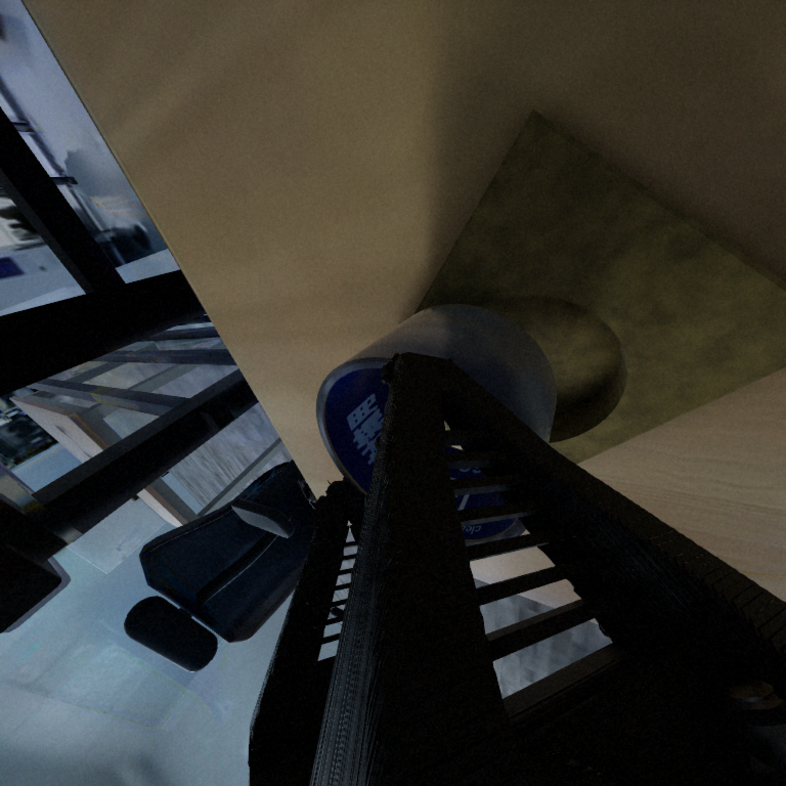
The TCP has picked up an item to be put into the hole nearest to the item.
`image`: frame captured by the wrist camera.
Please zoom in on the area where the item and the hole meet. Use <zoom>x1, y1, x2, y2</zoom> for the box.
<zoom>270, 150, 710, 590</zoom>
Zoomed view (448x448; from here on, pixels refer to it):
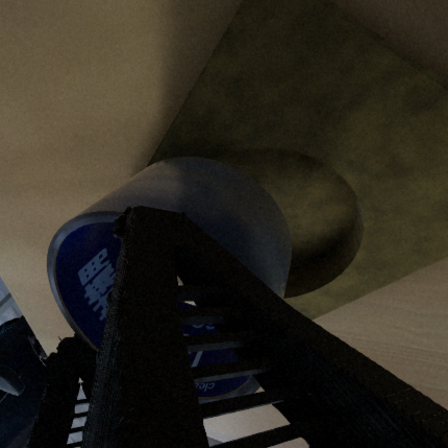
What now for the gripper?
Swing the item's tail end 5 degrees right, pivoting on its leading end. Shift the item 0.025 m right and 0.003 m towards the camera. Then slide it straight in.
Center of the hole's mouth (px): [252, 234]
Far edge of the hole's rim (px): [227, 292]
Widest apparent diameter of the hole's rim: 194 px
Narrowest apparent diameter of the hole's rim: 151 px
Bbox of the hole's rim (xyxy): [169, 147, 363, 299]
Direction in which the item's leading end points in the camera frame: [0.51, -0.51, 0.70]
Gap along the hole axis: 0.019 m
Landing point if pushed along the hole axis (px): [200, 225]
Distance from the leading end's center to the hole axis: 0.025 m
